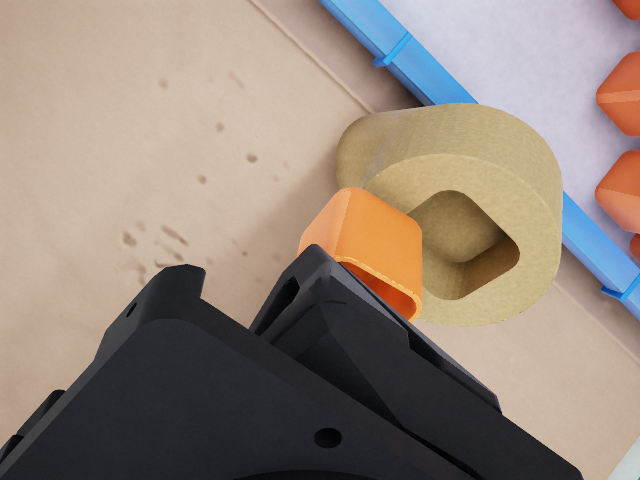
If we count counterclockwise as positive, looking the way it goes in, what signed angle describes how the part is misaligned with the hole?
9°
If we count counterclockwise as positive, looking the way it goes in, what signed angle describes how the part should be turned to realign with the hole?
-9°
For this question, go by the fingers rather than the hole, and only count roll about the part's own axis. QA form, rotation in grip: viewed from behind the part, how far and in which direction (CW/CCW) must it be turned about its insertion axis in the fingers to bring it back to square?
8° CW
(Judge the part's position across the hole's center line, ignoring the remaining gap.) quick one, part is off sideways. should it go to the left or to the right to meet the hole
to the right
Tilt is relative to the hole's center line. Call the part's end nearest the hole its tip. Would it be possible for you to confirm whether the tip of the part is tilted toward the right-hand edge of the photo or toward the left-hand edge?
It is tilted toward the left-hand edge.
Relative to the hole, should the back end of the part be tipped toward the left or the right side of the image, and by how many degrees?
Toward the left side, 9 degrees
